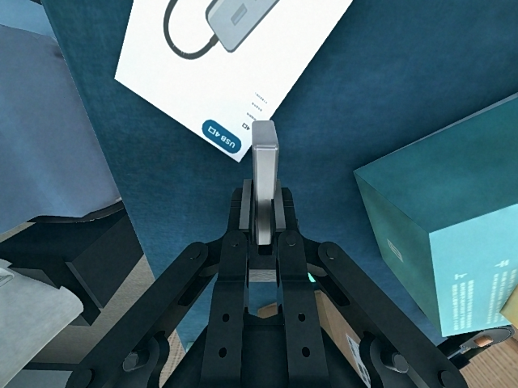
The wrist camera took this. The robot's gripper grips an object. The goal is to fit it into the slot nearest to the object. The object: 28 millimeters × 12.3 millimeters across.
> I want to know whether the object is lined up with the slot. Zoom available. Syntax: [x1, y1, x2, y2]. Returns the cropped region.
[180, 120, 350, 290]
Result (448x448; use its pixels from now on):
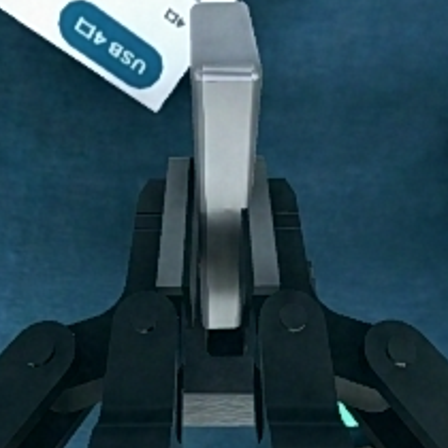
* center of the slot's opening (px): [225, 314]
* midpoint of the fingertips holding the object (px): [216, 200]
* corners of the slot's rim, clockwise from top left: [206, 277], [242, 277], [246, 355], [205, 356]
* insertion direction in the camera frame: [0.03, 0.67, 0.74]
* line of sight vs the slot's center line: 27 deg
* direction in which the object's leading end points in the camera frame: [0.01, 0.68, 0.73]
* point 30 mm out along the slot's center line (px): [225, 264]
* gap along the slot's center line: 3.3 mm
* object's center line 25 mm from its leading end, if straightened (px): [218, 250]

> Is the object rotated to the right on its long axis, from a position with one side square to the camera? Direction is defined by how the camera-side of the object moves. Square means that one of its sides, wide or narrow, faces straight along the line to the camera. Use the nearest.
yes

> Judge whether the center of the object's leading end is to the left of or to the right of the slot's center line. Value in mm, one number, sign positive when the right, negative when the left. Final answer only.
-1.9

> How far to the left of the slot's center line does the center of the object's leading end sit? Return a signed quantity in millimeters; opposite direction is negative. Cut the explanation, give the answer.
1.9

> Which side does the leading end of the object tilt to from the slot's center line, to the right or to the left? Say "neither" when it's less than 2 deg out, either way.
neither

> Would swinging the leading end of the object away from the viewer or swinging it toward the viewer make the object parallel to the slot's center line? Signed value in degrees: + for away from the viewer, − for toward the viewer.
1

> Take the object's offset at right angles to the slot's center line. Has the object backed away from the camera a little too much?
Yes

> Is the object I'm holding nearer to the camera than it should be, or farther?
It's farther than it should be.
